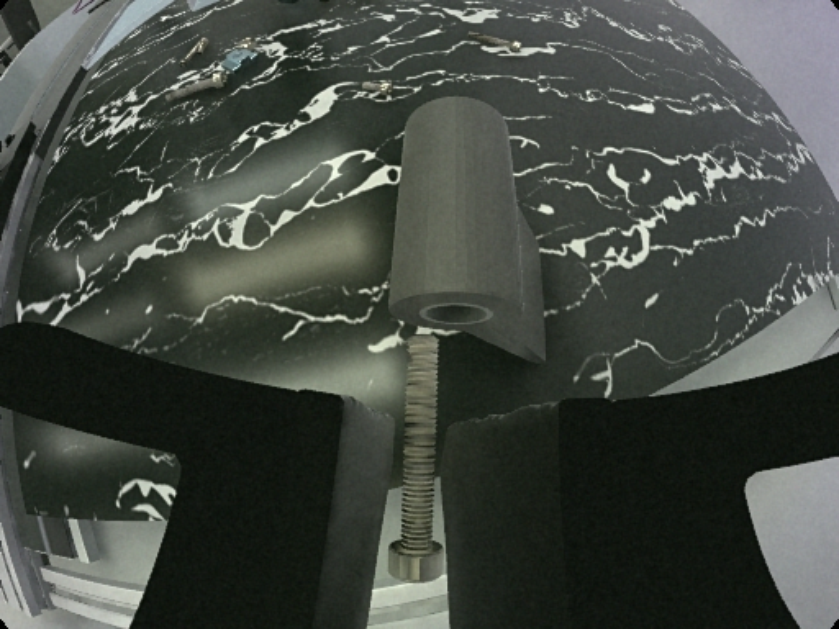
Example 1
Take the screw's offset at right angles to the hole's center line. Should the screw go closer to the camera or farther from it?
Closer

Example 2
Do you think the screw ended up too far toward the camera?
No

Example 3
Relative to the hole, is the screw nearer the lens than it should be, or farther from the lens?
Farther

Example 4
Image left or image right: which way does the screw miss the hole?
Image left

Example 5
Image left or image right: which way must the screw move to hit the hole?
Image right

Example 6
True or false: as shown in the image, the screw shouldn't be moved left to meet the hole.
True
